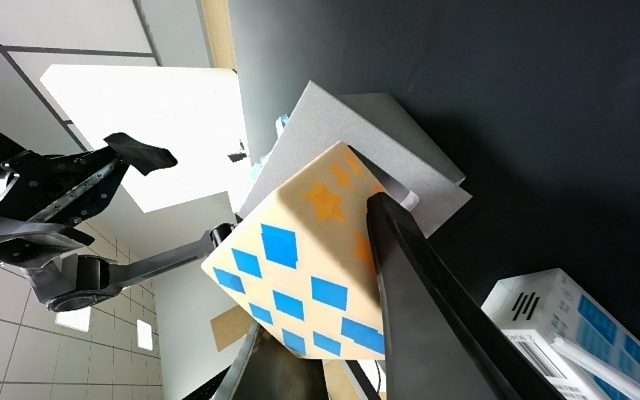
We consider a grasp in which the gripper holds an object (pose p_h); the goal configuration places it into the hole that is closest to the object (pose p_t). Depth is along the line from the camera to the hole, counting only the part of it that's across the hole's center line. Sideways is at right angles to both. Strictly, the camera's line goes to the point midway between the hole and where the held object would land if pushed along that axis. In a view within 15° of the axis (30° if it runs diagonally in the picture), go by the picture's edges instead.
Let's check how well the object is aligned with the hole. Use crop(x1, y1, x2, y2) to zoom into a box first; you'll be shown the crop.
crop(210, 60, 540, 390)
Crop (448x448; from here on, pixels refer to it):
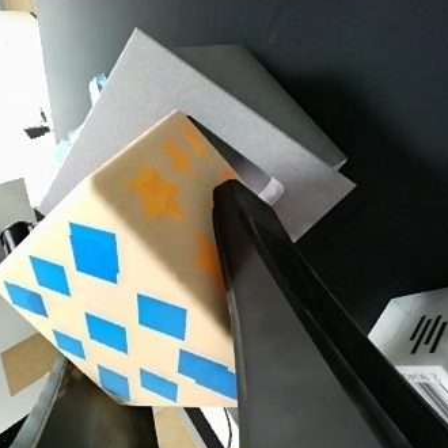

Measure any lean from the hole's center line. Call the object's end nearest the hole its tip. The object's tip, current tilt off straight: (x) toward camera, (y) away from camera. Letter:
x

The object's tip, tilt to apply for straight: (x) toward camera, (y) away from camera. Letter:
y

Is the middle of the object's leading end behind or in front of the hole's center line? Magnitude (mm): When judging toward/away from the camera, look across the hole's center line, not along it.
In front, 1 mm

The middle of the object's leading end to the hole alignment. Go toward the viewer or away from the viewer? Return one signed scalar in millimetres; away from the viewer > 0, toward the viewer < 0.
+1

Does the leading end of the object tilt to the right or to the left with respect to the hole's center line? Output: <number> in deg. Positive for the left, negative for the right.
-1

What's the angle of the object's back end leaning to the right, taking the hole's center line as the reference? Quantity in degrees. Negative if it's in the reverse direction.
-1

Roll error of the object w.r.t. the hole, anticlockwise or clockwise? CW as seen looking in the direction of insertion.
Clockwise

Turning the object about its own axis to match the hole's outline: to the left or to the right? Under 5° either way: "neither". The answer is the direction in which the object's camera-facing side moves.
Left
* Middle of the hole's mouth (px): (192, 198)
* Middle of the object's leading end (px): (177, 206)
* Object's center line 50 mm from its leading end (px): (121, 309)
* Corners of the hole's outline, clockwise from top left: (179, 108), (288, 188), (202, 276), (112, 206)
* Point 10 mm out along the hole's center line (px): (189, 203)
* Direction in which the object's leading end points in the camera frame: [0.37, -0.46, 0.81]
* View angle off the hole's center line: 16°
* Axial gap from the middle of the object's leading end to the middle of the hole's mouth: 24 mm
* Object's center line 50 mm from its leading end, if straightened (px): (142, 271)
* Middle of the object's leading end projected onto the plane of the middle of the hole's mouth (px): (184, 192)
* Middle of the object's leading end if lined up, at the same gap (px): (186, 213)
